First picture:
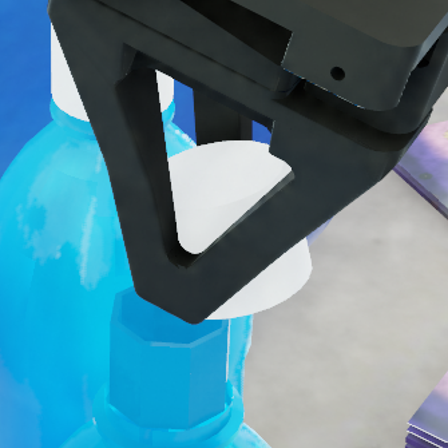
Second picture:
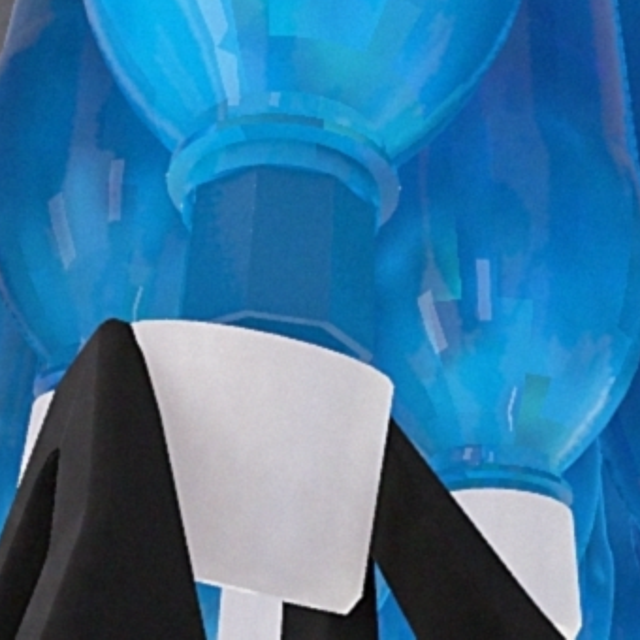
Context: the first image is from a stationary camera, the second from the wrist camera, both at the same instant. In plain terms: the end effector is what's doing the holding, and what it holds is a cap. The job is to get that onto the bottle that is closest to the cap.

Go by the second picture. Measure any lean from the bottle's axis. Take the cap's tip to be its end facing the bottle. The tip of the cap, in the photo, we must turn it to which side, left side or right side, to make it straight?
left
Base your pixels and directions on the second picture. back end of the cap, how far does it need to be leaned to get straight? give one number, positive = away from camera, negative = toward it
-13°
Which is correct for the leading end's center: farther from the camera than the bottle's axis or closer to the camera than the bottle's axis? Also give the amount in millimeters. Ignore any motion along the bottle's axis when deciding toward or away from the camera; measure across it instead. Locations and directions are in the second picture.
Closer, 13.2 mm
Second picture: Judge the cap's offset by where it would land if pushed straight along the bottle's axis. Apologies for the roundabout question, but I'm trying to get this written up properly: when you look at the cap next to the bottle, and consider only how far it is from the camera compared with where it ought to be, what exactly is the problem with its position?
It's too close to the camera
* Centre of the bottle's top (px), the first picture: (171, 311)
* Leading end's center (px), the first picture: (237, 278)
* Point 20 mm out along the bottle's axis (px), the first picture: (173, 229)
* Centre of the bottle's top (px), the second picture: (270, 358)
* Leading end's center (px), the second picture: (255, 361)
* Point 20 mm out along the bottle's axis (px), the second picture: (259, 516)
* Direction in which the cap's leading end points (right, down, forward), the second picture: [0.22, -0.92, 0.32]
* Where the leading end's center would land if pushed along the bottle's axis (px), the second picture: (259, 308)
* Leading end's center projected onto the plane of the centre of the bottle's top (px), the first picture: (235, 306)
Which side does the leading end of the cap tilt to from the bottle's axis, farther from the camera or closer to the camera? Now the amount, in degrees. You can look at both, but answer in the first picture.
Closer, 6°
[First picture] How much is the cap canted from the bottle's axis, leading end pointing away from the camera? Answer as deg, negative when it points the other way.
-6
